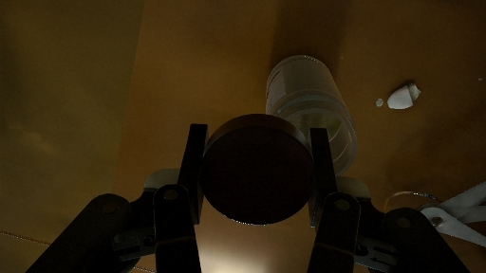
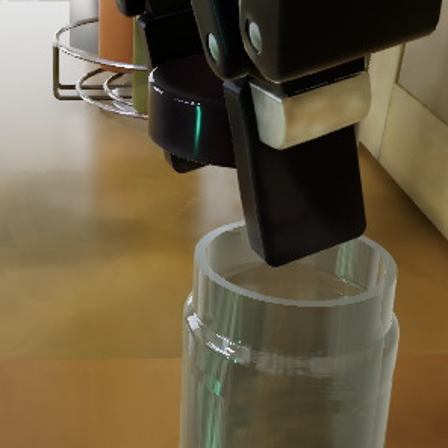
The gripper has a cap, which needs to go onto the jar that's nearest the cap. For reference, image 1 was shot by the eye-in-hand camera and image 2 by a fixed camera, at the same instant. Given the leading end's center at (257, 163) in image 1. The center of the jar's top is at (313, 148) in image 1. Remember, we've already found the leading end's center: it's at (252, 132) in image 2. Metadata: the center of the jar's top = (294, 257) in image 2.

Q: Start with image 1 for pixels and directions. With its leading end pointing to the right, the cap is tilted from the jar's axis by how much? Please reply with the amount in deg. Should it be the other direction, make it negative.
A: -1
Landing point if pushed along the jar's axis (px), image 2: (247, 210)
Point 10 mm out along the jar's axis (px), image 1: (315, 159)
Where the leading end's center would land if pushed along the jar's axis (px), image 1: (258, 143)
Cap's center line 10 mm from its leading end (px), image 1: (257, 176)
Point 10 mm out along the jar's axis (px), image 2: (298, 209)
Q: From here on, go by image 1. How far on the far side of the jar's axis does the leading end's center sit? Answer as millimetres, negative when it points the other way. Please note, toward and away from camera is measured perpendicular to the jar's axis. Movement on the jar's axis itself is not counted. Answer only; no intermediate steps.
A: -5
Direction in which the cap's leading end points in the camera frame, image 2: [-0.02, 0.94, 0.33]
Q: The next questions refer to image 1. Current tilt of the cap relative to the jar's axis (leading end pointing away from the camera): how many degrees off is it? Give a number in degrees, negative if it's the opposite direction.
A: -1
